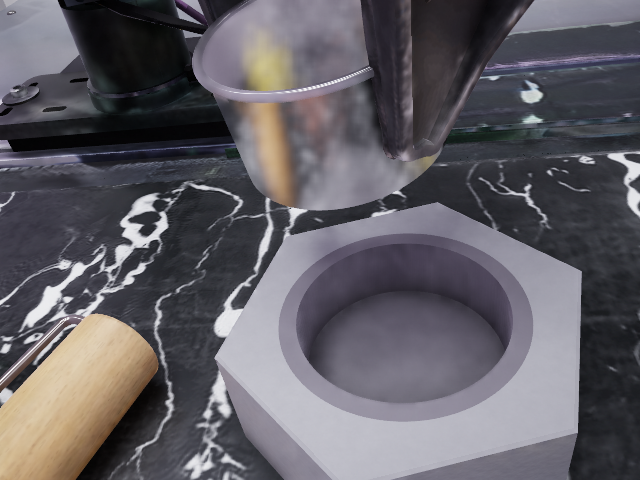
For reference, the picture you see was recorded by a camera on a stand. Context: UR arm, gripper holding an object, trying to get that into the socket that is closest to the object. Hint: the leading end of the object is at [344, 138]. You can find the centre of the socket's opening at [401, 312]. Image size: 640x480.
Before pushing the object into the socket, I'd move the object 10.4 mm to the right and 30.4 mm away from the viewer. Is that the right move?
Not yet. That move goes the wrong way. Swing the object's top 6° to the right and 6° away from the viewer, pivoting on its leading end. Move the object 10.4 mm to the right and 30.4 mm toward the viewer. Then push it straight in.

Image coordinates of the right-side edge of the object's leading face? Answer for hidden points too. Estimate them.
[447, 116]

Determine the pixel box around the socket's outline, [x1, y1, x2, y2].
[296, 243, 512, 403]

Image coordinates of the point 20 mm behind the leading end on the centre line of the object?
[327, 75]

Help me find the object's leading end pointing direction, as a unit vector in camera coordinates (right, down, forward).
[0.25, 0.68, 0.69]

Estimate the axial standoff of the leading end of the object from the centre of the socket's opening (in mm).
39.4

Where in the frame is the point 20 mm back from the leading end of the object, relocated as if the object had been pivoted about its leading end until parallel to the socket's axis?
[335, 70]

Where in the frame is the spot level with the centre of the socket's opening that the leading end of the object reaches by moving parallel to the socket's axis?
[358, 246]
